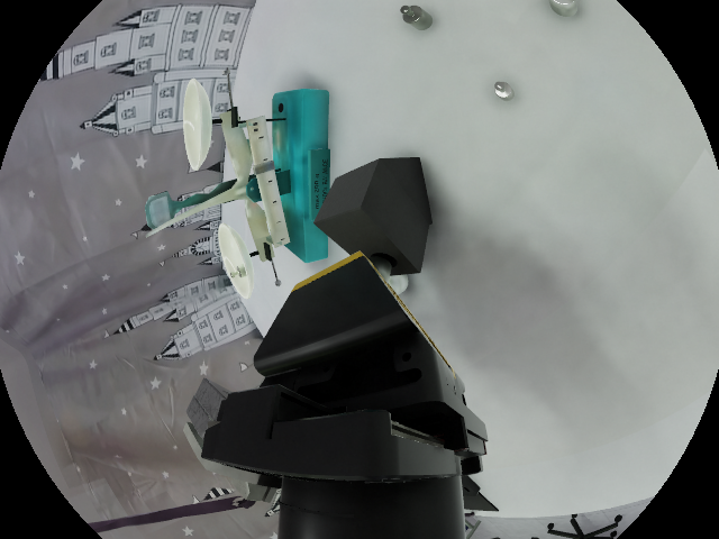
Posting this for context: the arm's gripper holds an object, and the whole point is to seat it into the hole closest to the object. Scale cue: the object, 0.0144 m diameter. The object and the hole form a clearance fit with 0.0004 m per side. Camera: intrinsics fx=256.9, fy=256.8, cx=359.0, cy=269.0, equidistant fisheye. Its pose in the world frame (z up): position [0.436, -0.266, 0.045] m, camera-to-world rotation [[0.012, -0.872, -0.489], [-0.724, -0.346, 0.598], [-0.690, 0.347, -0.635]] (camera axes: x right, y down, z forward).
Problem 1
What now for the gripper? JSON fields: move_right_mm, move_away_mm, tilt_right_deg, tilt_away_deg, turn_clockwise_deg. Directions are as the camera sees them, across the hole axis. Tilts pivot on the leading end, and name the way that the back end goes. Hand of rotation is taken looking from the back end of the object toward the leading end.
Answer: {"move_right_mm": 1.9, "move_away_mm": -2.2, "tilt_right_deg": 0, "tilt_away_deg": 10, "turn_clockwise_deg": 0}

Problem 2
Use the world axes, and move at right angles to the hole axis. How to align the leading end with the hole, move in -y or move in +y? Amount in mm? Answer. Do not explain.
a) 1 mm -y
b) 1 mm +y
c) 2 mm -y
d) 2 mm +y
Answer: c

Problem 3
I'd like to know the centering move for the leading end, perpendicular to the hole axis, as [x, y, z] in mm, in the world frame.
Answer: [1.4, -2.5, -0.2]

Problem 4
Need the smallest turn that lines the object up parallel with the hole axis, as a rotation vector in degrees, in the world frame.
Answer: [-2, -9, -5]

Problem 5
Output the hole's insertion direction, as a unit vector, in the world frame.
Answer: [0.54, 0.36, -0.76]

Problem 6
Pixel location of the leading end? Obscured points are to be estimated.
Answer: [379, 264]

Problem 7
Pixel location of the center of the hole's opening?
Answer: [383, 260]

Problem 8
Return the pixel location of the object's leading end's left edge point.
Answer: [366, 261]

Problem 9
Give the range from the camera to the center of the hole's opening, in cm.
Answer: 13.9 cm

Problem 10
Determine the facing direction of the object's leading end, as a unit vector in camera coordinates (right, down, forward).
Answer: [0.27, -0.76, 0.59]

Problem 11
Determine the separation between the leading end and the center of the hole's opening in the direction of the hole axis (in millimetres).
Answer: 2 mm

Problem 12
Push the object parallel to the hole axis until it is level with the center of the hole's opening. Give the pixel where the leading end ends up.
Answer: [379, 261]

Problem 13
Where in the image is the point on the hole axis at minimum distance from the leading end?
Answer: [382, 263]

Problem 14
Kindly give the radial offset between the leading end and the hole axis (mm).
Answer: 3 mm
